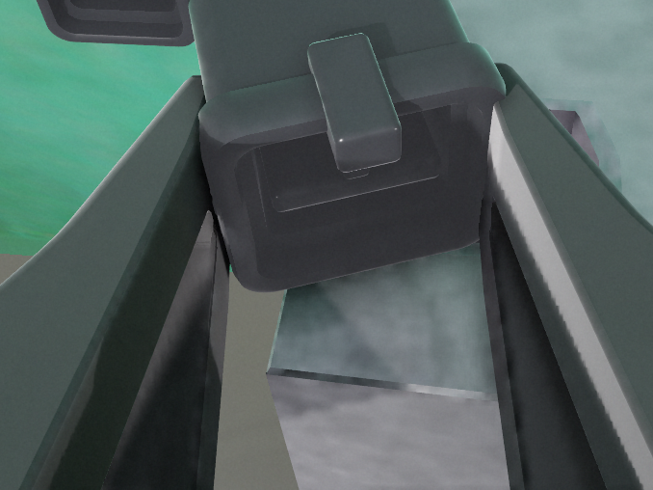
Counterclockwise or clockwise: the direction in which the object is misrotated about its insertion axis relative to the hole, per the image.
counterclockwise
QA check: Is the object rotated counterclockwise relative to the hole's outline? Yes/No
Yes
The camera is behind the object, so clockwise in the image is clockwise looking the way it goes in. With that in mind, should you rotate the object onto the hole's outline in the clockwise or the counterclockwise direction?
Rotate it in the clockwise direction.
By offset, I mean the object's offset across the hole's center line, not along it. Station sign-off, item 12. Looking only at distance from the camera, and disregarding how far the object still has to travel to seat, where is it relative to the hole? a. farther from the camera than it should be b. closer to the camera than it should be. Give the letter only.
b
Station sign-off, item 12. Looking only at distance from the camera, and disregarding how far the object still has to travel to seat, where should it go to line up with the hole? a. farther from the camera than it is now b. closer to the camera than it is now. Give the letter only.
a
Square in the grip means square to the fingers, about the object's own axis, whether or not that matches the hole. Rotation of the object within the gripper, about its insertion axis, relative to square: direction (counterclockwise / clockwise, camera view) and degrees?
counterclockwise, 13°
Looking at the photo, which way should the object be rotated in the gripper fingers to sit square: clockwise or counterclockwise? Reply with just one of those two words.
clockwise
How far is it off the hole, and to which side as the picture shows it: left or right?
17.3 mm to the left
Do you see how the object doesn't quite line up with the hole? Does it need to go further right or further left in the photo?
It needs to go further right.
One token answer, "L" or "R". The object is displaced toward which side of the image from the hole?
L
